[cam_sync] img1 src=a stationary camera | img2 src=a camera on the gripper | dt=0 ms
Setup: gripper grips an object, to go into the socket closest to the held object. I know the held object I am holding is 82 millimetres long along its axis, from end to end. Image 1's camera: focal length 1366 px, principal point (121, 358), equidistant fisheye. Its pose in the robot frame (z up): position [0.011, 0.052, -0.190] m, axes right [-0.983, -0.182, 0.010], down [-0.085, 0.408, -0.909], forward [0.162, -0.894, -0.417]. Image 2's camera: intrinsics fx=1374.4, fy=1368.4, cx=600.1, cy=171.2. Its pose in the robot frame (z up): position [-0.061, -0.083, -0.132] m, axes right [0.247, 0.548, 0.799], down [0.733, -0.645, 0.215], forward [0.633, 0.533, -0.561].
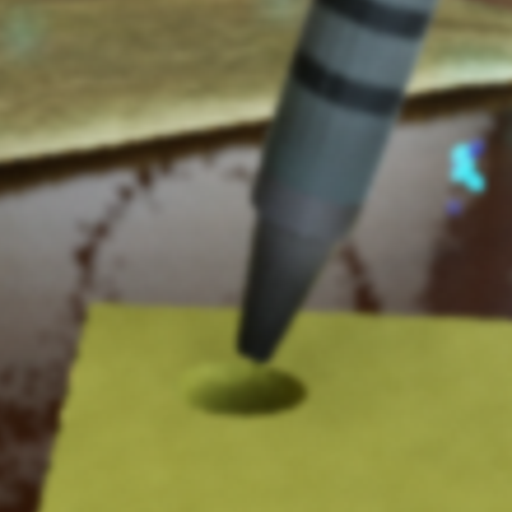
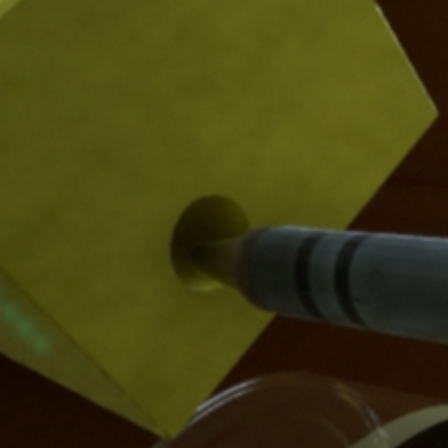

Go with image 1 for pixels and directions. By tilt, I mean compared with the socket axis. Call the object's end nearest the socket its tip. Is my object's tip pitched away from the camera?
Yes.
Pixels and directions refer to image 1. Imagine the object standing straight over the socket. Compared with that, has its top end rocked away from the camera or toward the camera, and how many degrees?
Toward the camera, 2 degrees.
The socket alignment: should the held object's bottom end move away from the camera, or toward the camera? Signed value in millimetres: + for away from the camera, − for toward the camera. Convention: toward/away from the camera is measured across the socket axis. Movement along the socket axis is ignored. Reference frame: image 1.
-2
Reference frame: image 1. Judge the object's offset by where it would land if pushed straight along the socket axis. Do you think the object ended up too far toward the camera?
No
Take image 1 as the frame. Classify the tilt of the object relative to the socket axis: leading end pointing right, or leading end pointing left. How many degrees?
Left, 15°
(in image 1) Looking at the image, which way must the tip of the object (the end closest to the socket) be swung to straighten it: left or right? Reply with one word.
right
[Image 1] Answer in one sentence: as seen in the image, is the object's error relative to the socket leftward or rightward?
Its error is rightward.
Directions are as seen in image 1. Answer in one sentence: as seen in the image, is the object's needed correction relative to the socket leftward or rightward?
Its needed correction is leftward.
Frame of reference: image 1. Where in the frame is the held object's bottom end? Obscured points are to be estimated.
(251, 358)
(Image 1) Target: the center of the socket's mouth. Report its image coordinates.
(239, 388)
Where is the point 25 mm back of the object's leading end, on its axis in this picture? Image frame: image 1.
(361, 44)
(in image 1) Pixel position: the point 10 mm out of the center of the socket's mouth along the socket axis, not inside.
(246, 261)
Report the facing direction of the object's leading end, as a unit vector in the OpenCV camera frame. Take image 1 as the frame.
[-0.26, 0.85, 0.45]
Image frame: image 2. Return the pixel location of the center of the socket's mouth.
(211, 241)
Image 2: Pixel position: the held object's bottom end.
(201, 258)
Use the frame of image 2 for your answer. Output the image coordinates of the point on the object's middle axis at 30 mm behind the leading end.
(395, 279)
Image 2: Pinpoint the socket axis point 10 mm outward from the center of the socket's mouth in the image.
(281, 268)
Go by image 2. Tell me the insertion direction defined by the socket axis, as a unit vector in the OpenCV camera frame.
[-0.80, -0.22, 0.56]
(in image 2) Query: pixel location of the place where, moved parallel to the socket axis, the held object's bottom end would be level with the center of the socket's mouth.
(191, 254)
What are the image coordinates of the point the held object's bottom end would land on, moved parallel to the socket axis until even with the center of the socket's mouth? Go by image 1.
(250, 375)
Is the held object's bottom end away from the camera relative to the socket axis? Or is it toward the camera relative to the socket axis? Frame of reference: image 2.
Toward
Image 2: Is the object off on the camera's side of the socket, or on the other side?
the camera's side
